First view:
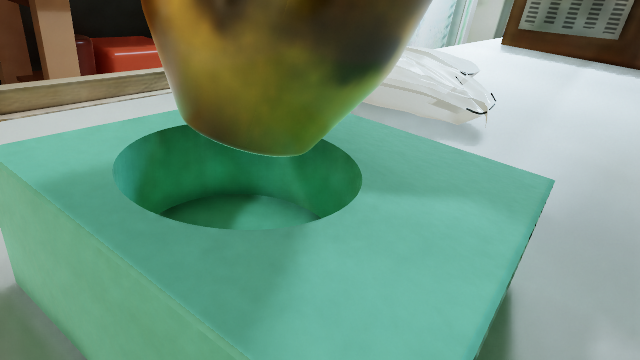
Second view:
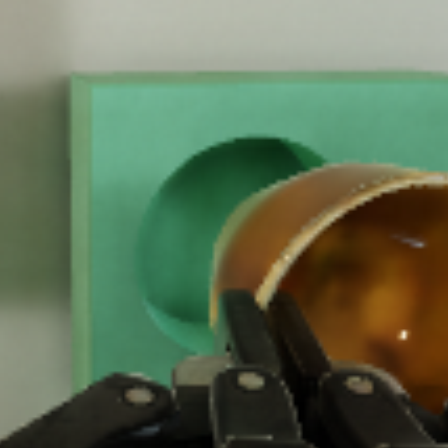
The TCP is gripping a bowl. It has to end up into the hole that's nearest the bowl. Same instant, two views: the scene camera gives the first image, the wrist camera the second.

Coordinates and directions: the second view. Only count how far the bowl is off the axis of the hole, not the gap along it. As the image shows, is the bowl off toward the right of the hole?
Yes
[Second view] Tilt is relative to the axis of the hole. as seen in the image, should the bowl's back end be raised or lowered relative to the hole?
it should be raised.
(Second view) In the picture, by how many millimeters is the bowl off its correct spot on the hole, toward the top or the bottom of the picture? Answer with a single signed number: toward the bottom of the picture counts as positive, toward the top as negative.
-3.6 mm
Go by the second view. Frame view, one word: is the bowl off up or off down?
up
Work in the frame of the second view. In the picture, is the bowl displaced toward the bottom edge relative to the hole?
No
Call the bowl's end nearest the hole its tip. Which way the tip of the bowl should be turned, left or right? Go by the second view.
It should be turned to the right.
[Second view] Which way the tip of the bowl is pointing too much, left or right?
It points too much to the left.
